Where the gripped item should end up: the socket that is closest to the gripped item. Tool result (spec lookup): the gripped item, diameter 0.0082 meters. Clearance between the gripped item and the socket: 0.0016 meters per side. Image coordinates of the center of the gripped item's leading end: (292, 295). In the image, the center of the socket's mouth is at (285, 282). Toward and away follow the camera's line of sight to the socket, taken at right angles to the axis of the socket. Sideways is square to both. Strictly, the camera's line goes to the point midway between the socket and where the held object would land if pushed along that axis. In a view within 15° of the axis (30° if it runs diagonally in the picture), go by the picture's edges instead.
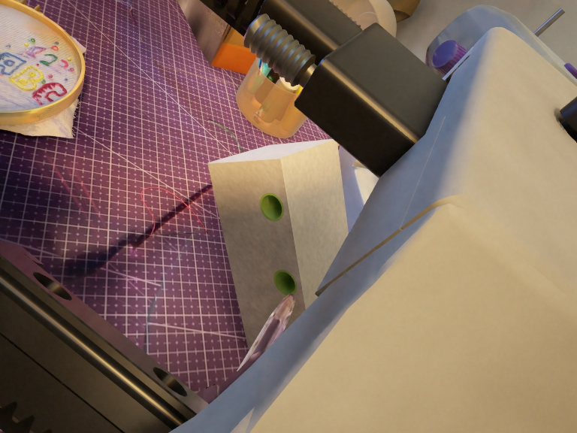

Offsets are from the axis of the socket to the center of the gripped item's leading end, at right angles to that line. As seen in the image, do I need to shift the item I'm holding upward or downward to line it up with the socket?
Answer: upward
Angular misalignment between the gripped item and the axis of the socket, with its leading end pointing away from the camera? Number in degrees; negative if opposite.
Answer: +2
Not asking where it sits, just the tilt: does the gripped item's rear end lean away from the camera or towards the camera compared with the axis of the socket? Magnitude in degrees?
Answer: towards, 2 degrees
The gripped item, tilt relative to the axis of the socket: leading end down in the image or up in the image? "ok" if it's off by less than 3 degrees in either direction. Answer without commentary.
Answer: up
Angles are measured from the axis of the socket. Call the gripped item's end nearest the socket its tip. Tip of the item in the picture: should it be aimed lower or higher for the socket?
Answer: lower
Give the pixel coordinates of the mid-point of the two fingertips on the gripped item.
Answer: (216, 426)
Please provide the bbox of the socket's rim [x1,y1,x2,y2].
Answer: [275, 271, 295, 293]
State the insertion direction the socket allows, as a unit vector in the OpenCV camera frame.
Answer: [0.56, -0.31, 0.76]
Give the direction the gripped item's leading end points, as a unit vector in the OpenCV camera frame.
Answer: [0.37, -0.48, 0.79]
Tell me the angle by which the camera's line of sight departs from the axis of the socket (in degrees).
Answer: 46 degrees
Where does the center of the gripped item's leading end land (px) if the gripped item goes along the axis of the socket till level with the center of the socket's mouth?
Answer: (296, 291)
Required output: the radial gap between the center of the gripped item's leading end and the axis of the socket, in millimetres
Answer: 7.1 mm
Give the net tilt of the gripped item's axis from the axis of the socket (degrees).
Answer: 15 degrees
